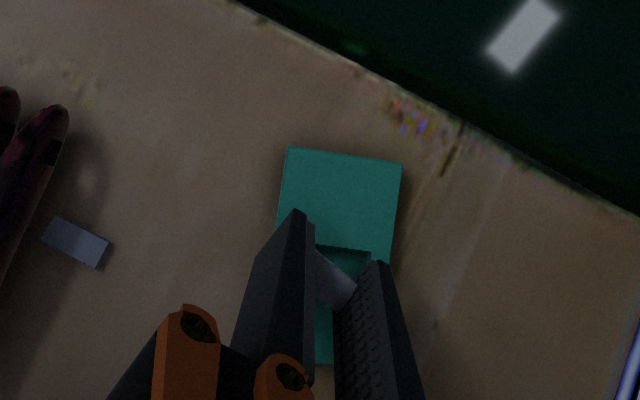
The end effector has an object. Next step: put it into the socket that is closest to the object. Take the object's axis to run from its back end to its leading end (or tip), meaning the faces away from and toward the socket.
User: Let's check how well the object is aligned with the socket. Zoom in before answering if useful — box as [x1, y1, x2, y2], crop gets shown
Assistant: [200, 140, 450, 390]
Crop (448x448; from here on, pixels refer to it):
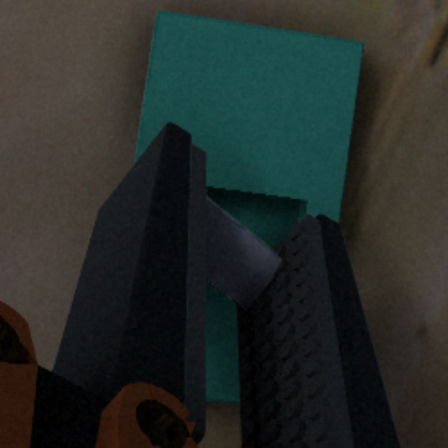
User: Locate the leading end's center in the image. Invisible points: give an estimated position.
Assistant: x=203, y=231
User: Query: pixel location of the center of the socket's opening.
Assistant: x=248, y=221
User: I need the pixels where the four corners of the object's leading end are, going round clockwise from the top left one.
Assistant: x=177, y=172, x=266, y=243, x=228, y=289, x=139, y=219
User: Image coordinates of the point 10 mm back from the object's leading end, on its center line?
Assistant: x=218, y=247
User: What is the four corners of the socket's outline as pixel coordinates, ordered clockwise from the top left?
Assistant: x=197, y=185, x=307, y=200, x=299, y=258, x=189, y=243
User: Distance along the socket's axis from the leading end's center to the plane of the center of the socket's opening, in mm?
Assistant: Hard to tell when looking along the axis: probably 11 to 33 mm. A look from the side would help.
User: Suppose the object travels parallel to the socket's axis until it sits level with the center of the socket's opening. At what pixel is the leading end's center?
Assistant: x=193, y=222
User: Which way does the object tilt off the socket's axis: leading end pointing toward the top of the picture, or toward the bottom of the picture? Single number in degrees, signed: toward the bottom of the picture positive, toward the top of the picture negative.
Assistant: -10
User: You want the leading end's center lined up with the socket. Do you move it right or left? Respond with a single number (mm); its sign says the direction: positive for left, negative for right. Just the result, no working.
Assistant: -10
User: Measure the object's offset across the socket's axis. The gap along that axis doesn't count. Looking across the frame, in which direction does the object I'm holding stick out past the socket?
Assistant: To the left.
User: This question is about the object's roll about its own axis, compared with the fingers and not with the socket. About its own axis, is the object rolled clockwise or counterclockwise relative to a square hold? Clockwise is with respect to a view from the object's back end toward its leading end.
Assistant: clockwise
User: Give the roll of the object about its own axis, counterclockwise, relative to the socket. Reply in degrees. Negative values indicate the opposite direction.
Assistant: -31
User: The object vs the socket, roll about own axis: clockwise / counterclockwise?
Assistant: clockwise
